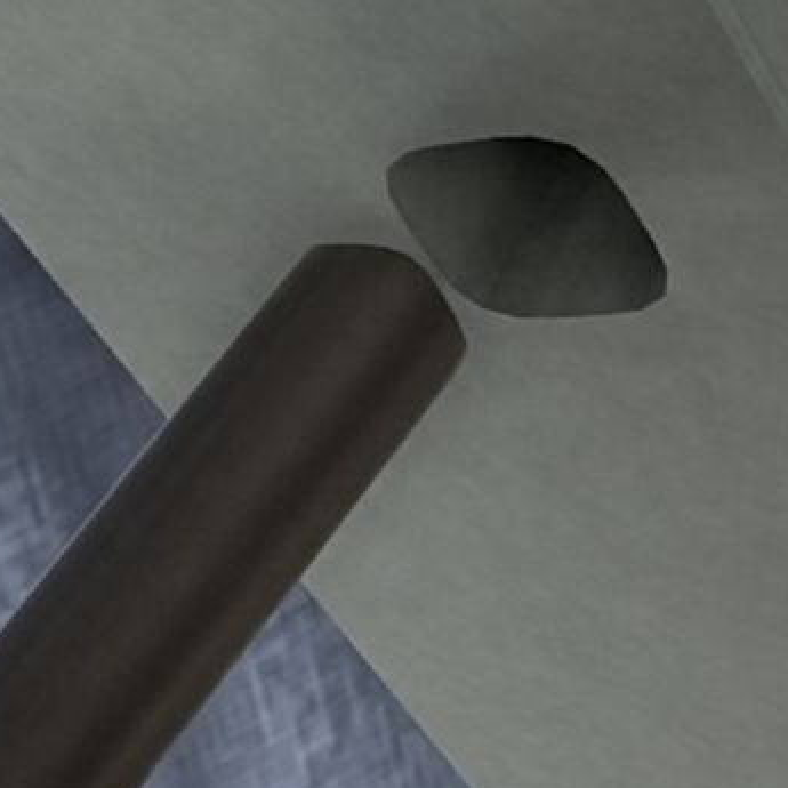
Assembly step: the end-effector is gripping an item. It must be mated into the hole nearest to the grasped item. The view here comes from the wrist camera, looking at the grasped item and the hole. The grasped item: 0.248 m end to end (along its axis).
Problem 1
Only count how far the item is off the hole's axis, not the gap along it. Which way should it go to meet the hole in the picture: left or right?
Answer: Right
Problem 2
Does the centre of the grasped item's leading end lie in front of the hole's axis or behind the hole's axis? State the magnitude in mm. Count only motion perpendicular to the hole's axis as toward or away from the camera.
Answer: in front, 0.4 mm
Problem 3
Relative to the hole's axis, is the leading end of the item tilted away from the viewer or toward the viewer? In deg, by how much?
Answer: toward, 3.4°
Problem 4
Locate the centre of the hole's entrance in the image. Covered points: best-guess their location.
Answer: (523, 231)
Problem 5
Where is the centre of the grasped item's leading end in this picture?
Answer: (393, 291)
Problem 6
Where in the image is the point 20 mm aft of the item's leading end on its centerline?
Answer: (86, 684)
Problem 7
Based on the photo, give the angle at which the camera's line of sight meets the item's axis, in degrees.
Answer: 59.1°
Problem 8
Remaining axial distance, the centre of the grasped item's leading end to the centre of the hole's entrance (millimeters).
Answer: 5.4 mm
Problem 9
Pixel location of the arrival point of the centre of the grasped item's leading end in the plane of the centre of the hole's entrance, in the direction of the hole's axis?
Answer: (447, 190)
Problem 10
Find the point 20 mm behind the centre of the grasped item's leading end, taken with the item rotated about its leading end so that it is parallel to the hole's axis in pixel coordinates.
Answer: (165, 719)
